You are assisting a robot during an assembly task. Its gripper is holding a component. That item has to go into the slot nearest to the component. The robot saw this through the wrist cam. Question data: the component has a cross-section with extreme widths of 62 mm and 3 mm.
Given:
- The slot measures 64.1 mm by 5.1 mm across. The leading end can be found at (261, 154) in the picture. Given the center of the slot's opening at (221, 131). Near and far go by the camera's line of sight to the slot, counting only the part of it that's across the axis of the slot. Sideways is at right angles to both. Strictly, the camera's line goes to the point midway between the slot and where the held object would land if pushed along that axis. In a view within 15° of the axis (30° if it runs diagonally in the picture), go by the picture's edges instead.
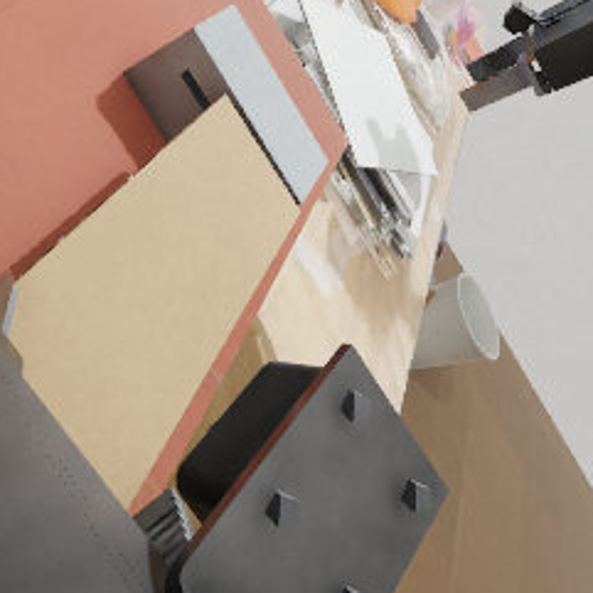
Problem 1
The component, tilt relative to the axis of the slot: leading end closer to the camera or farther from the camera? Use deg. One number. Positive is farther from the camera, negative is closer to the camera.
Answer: -0.1

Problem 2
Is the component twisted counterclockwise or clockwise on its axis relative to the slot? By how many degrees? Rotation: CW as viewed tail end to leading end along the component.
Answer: 0.8° counterclockwise

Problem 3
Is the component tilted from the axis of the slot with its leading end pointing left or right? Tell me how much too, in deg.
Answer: 0.6° left

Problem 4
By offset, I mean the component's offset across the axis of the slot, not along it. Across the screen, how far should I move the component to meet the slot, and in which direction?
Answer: 19.8 mm to the left

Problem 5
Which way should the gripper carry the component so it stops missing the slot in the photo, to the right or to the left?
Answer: It should carry it to the left.
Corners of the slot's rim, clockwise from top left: (180, 73), (188, 69), (262, 188), (254, 192)
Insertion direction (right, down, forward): [0.36, -0.37, 0.86]
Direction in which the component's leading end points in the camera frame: [0.36, -0.37, 0.86]
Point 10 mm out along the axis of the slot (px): (213, 140)
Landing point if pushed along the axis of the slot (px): (266, 148)
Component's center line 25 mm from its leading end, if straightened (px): (240, 179)
